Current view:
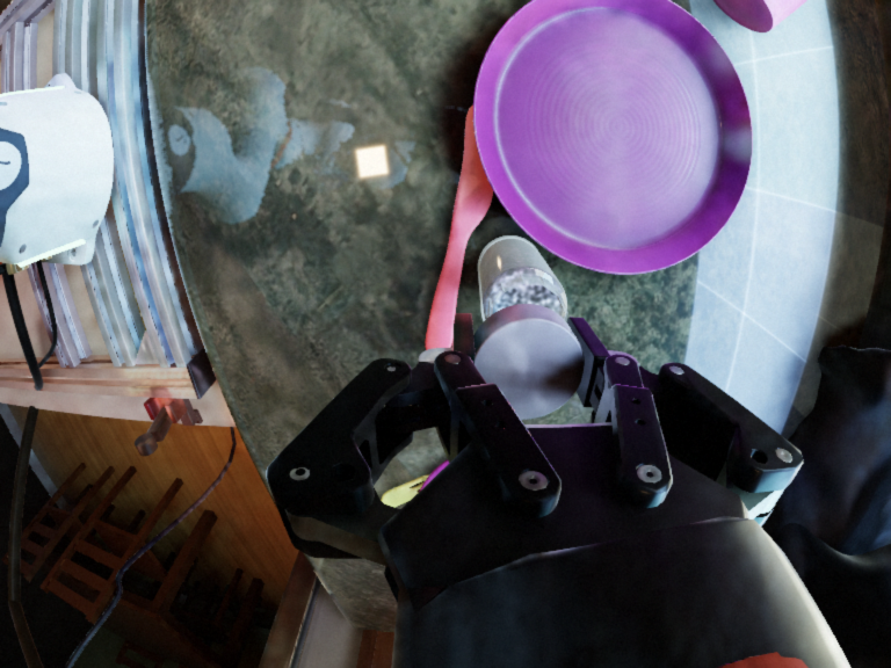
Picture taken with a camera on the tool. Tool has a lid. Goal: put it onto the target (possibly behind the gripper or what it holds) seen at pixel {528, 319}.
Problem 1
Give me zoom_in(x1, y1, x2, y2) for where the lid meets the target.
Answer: zoom_in(410, 210, 630, 430)
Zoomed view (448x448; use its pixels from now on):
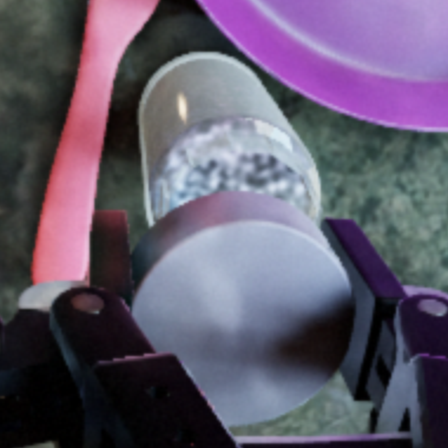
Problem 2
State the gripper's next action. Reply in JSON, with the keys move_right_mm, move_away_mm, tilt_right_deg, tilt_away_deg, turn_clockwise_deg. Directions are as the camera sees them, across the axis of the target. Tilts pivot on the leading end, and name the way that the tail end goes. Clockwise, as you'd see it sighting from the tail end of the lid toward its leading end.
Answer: {"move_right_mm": 6.4, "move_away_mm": -1.7, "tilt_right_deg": -2, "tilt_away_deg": 0, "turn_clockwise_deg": 0}
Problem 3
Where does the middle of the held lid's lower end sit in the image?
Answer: (230, 293)
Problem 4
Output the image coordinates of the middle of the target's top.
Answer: (241, 223)
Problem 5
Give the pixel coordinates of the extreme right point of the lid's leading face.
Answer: (333, 260)
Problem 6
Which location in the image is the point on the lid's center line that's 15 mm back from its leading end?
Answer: (242, 331)
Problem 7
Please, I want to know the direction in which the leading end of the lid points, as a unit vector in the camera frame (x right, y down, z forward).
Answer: [0.02, -0.41, 0.91]
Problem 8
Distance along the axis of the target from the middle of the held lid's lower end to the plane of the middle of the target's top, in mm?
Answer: 26.2 mm
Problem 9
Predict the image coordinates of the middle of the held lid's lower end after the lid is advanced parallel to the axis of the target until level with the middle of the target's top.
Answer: (216, 238)
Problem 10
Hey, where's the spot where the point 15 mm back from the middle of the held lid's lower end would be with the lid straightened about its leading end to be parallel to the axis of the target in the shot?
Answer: (239, 332)
